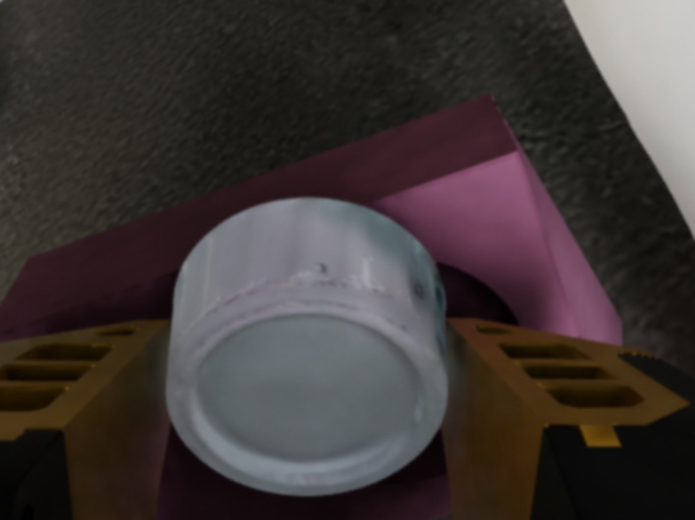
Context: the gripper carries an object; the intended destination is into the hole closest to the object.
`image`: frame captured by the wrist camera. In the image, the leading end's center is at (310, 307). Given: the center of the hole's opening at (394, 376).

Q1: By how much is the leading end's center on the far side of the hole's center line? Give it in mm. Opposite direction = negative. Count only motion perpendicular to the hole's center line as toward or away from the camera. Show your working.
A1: Leading end at (310, 307), hole at (394, 376)
Gap along the axis ≈ 6.8 mm
Pushed straight in, it lands at (311, 287)
Its miss has a component of 92.2 px towards the camera
Scale that way ≈ 4.72 px/mm
Offset = 92.2 / 4.72 = 19.5 mm
Answer: -19.5
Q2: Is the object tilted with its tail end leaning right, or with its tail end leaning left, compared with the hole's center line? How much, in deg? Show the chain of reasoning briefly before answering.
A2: Leading end at (310, 307)
20 mm back along its center line: (307, 392)
If it were straight, that would be at (308, 375)
The difference has a component of 1.2 px left
At about 6.56 px/mm, that's 1.2 / 6.56 = 0.2 mm
Its tail end leans asin(0.2 / 20) = 1° that way, so its leading end points right
Answer: 1° left
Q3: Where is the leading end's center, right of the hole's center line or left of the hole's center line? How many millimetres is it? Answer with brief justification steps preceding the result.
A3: Leading end at (310, 307), hole at (394, 376)
Gap along the axis ≈ 6.8 mm
Pushed straight in, it lands at (311, 287)
Its miss has a component of 79.9 px left
Scale that way ≈ 5.52 px/mm
Offset = 79.9 / 5.52 = 14.5 mm
Answer: 14.5 mm left
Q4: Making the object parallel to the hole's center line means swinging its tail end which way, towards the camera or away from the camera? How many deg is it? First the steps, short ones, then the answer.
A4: Leading end at (310, 307)
20 mm back along its center line: (307, 392)
If it were straight, that would be at (308, 375)
The difference has a component of 17.1 px away from the camera
At about 5.48 px/mm, that's 17.1 / 5.48 = 3.1 mm
Its tail end leans asin(3.1 / 20) = 9° that way, so its leading end points towards the camera
Answer: 9° towards
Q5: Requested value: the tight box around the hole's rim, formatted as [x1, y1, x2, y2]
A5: [260, 258, 528, 483]
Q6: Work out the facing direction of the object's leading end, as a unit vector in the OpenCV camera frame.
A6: [-0.03, -0.53, 0.85]
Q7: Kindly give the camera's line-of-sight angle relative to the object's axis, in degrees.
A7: 40
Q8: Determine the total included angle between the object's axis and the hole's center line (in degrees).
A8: 9
